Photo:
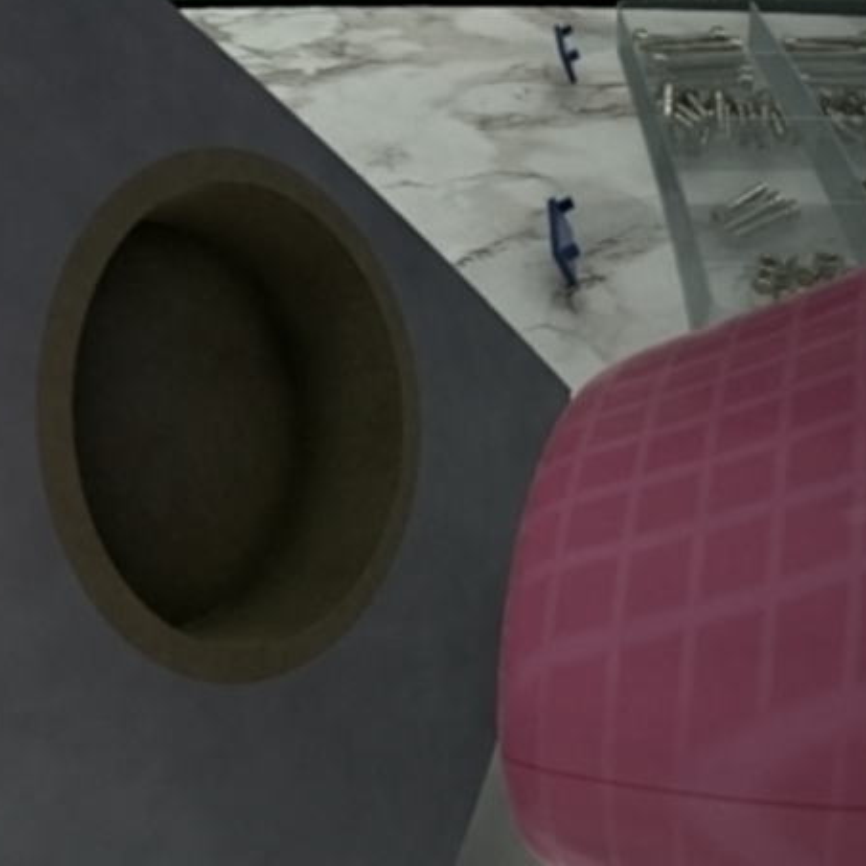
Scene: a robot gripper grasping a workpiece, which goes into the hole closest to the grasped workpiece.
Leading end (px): (601, 617)
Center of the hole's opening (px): (265, 410)
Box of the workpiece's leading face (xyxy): [481, 374, 677, 860]
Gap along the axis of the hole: 29 mm
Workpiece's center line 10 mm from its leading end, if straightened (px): (717, 611)
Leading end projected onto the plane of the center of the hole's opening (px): (330, 613)

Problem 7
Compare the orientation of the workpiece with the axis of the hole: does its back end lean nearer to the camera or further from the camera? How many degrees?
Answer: Further, 1°

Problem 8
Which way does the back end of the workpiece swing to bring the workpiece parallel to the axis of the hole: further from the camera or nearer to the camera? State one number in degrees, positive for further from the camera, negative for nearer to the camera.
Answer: -1

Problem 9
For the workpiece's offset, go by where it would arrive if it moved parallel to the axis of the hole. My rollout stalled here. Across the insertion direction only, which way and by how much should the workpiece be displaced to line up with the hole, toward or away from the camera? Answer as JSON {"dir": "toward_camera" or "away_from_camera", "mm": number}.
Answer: {"dir": "toward_camera", "mm": 10}

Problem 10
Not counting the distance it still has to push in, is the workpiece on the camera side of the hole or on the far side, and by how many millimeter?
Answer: On the far side, 10 mm.

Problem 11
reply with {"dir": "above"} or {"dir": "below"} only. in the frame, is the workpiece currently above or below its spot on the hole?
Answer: {"dir": "below"}

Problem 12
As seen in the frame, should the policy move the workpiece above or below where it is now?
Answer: Above

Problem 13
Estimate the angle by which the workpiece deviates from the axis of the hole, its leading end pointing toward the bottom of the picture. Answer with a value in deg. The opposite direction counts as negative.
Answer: -1
